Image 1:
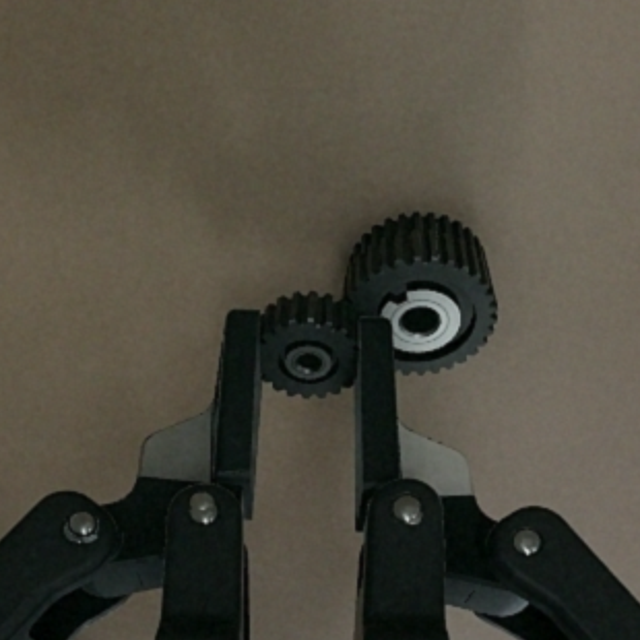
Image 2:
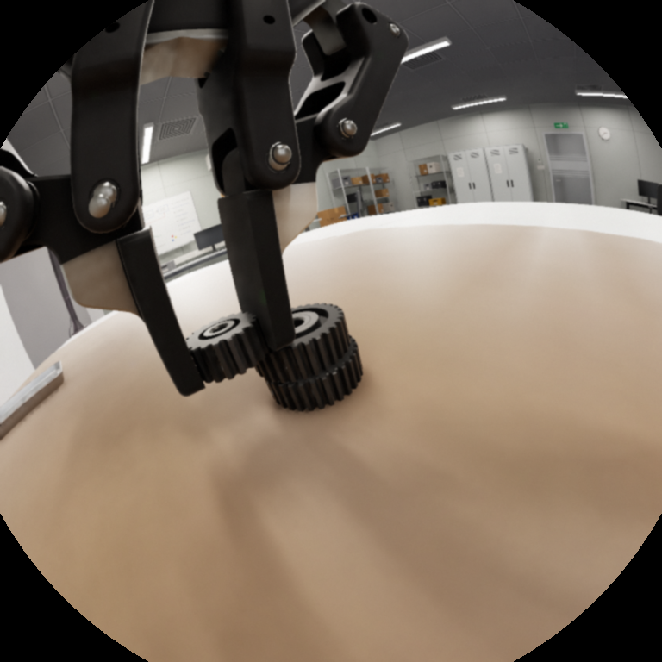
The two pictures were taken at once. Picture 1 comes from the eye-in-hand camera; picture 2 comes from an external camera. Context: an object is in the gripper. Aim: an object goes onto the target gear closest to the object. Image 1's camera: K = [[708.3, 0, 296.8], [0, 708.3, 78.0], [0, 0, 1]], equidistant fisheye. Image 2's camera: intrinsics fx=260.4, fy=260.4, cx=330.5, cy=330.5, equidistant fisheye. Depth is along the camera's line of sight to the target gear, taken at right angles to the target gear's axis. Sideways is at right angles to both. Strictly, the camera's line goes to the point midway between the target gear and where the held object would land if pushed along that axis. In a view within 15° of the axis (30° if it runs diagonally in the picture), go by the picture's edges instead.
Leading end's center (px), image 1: (310, 331)
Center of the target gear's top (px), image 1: (419, 322)
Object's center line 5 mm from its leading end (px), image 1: (309, 347)
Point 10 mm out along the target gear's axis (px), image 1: (422, 355)
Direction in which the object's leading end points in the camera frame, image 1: [0.07, -0.35, 0.93]
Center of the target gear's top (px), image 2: (292, 323)
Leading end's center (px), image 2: (232, 359)
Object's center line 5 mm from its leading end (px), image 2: (225, 343)
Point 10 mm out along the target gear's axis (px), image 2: (282, 293)
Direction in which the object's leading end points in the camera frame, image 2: [0.23, 0.89, 0.41]
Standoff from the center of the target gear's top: 0 mm
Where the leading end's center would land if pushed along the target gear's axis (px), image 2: (232, 360)
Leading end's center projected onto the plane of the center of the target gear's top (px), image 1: (310, 330)
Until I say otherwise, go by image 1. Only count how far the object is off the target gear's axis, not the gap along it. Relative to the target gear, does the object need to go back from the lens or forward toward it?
Forward toward the lens, 2 mm.
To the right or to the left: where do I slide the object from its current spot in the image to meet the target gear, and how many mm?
To the right, 22 mm
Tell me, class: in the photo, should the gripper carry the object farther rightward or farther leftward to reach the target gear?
It should carry it farther rightward.
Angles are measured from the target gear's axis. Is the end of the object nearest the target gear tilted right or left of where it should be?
left
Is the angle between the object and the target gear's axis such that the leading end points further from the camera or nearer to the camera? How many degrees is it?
0°
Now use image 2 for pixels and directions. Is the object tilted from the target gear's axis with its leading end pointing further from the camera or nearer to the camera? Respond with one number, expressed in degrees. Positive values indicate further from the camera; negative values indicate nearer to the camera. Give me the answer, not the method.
-1
